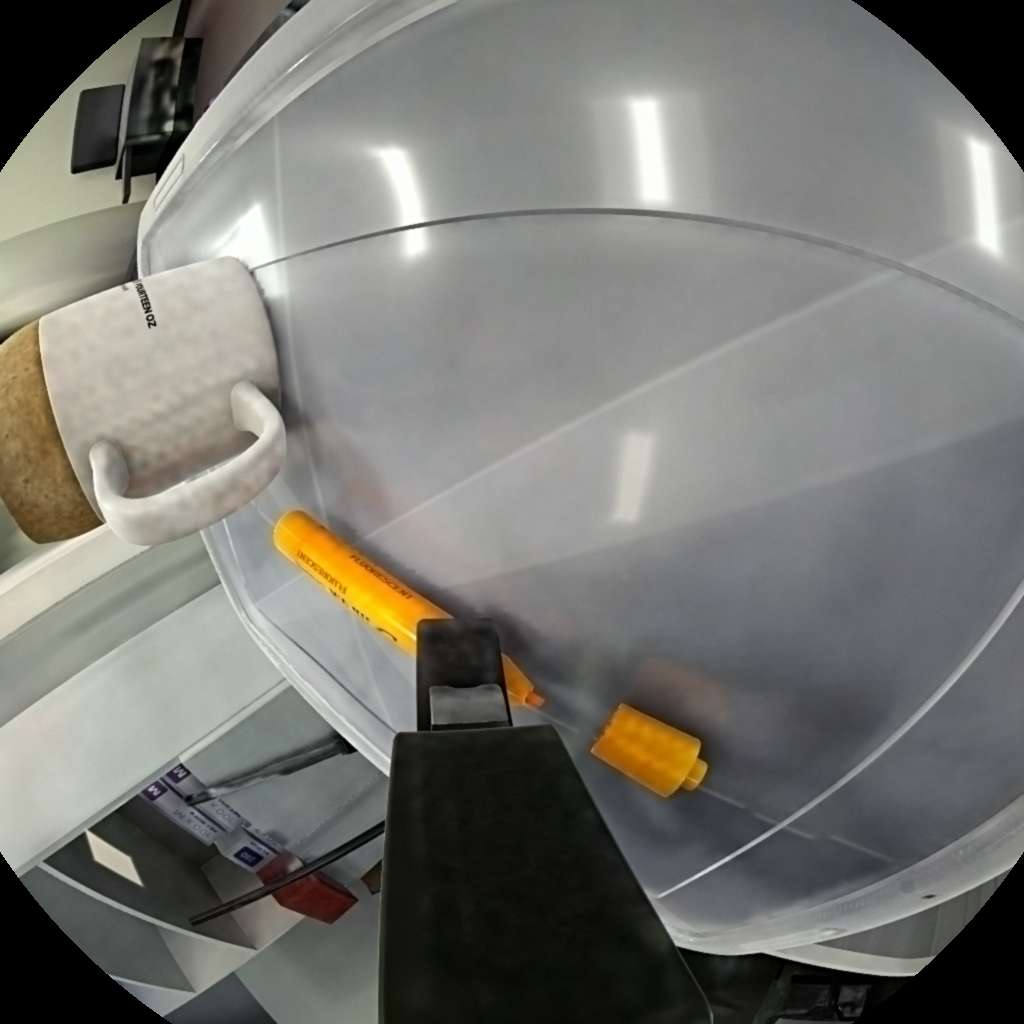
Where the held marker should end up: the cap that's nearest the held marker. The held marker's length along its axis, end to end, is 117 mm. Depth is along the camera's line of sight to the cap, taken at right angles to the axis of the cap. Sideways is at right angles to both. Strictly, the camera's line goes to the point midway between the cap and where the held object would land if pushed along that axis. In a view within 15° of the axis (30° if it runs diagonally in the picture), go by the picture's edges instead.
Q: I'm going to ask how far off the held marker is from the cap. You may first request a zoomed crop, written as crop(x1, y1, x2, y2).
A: crop(480, 660, 630, 810)
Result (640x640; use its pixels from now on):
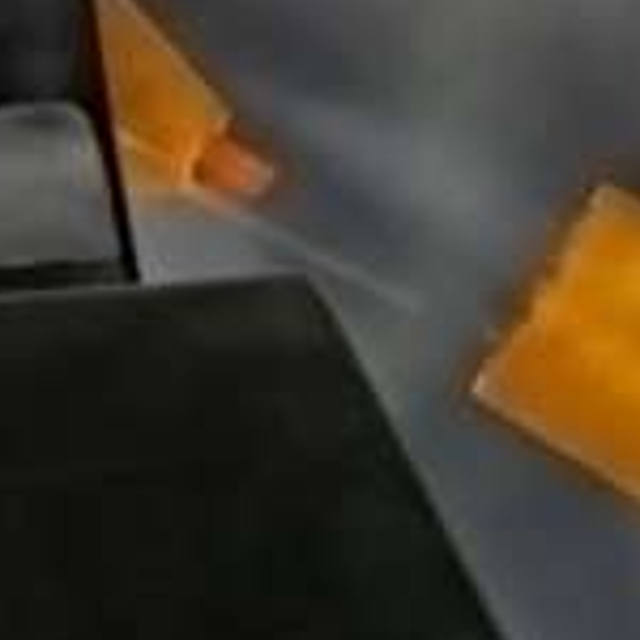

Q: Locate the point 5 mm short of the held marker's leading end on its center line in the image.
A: (202, 153)

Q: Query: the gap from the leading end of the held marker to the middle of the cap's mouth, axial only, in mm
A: 18

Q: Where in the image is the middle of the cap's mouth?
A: (539, 288)

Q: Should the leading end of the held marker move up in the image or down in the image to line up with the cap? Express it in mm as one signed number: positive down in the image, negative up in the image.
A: -4

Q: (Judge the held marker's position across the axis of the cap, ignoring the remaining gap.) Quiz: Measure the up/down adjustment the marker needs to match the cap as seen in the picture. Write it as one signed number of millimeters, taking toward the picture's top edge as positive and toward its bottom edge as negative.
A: +4 mm

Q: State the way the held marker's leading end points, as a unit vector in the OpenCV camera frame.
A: [0.83, 0.40, -0.39]

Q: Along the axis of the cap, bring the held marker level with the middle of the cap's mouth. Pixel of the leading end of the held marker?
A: (508, 336)

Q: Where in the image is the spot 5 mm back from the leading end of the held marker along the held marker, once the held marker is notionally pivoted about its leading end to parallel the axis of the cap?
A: (203, 150)

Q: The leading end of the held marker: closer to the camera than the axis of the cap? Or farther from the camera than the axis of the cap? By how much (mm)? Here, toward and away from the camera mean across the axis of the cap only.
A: Can't tell exactly from this view: somewhere between 3 mm closer and 20 mm farther. I'd look again from closer, or from another side.

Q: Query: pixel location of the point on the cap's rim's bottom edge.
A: (481, 377)

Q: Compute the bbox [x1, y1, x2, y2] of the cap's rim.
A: [481, 198, 595, 377]

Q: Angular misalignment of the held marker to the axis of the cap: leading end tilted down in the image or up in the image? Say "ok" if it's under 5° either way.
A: ok

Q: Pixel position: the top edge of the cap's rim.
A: (595, 197)

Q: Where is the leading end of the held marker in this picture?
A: (267, 191)
